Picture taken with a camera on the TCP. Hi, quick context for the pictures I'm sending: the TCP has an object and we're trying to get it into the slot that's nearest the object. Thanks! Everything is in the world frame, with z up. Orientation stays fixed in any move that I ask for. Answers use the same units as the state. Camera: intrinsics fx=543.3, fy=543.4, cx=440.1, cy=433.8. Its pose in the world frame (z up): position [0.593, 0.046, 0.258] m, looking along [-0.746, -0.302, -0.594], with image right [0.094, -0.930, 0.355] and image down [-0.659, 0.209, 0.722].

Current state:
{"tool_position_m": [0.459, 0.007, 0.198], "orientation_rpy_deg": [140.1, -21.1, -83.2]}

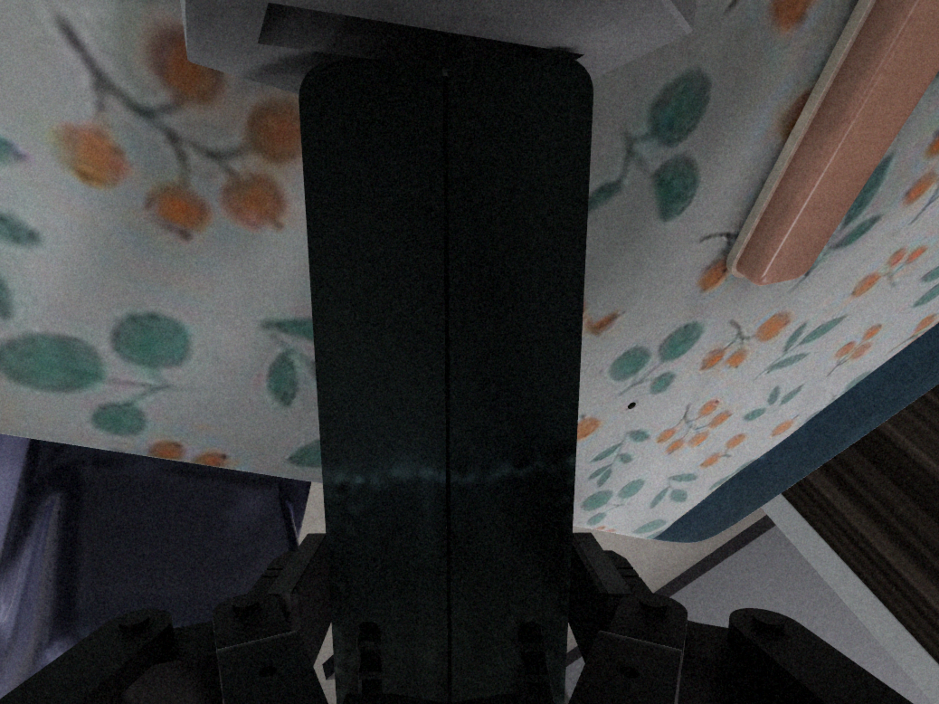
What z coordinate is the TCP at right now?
0.198
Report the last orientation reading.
[140.1, -21.1, -83.2]
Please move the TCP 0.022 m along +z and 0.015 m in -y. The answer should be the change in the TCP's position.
[0.000, -0.015, 0.022]
